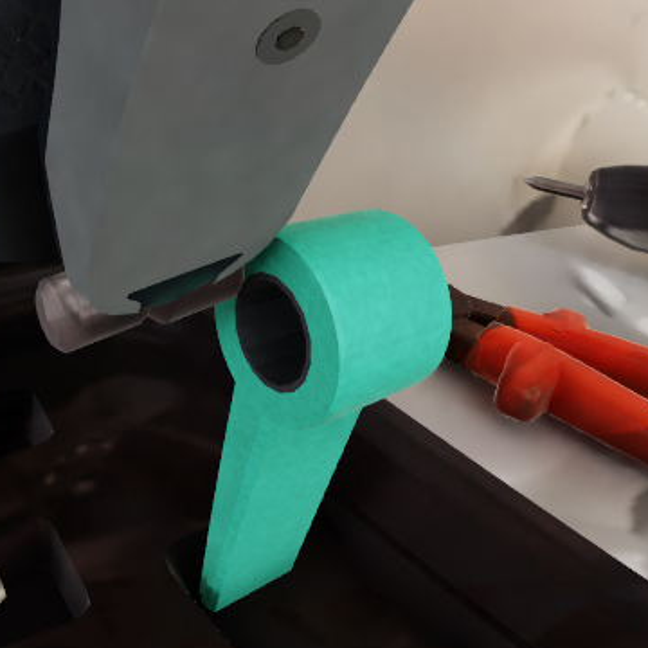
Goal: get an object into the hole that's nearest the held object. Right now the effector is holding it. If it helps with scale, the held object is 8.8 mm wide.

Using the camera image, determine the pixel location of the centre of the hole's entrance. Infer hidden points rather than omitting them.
(270, 333)
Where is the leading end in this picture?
(225, 255)
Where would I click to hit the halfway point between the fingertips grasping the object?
(150, 309)
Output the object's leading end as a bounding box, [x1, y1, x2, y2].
[202, 214, 250, 296]
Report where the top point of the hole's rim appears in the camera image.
(256, 279)
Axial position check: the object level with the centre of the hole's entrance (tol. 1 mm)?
Yes
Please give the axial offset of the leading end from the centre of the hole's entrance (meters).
0.0008
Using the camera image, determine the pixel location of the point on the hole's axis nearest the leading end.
(264, 335)
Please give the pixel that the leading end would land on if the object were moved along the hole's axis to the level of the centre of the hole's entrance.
(232, 253)
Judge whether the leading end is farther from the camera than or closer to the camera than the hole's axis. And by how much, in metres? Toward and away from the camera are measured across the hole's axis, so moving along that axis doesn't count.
0.0033 m farther
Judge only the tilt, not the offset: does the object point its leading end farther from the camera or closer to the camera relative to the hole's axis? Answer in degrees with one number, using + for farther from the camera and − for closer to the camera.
-3
